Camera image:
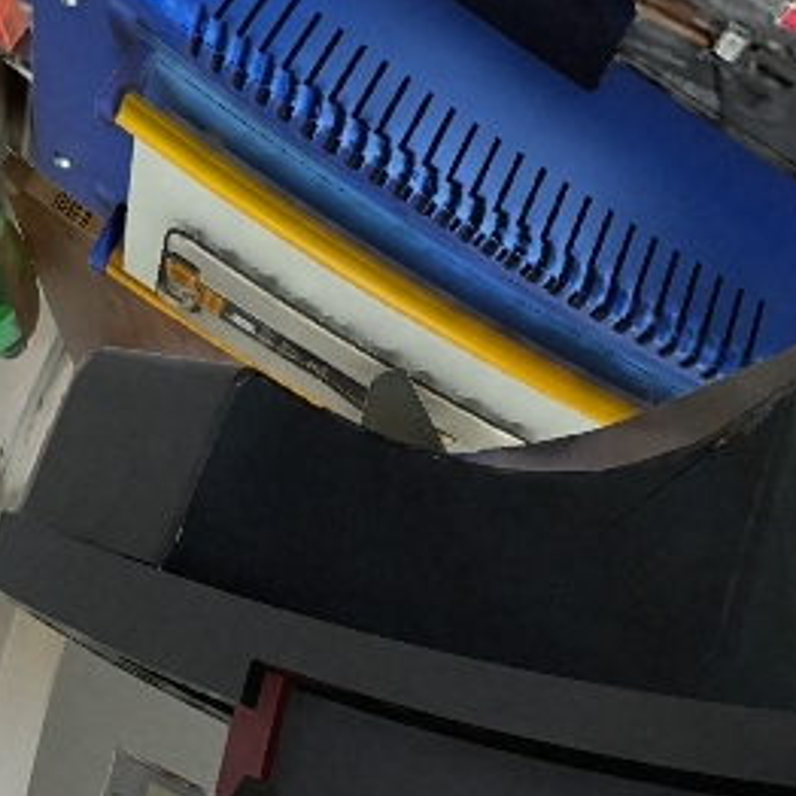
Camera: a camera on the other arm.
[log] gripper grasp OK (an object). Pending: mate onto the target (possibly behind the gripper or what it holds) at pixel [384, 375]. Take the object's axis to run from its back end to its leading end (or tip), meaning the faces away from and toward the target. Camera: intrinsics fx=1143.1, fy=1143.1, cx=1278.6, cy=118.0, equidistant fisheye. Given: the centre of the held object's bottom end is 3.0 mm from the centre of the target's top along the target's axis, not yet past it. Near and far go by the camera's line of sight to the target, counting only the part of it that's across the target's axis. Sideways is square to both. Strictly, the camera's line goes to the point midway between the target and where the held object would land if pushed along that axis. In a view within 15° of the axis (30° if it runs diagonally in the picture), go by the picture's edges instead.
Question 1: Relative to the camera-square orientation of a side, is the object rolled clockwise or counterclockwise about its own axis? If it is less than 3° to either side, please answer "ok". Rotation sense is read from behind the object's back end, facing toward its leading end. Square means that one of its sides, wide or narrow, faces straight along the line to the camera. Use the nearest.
clockwise
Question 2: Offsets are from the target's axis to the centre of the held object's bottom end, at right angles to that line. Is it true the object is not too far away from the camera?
No
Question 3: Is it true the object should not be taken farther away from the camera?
Yes
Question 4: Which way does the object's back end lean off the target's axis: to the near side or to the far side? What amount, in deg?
far side, 0.8°
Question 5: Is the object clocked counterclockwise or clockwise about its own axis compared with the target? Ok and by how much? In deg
clockwise, 1.4°
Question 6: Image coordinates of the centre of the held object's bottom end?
[357, 384]
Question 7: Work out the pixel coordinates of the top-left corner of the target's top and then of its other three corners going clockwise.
[129, 125], [716, 476], [586, 532], [114, 265]
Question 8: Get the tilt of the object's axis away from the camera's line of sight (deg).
72.1°
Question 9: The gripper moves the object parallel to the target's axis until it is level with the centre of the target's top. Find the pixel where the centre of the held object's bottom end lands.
[360, 376]
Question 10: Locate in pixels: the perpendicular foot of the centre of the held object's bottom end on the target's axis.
[381, 383]
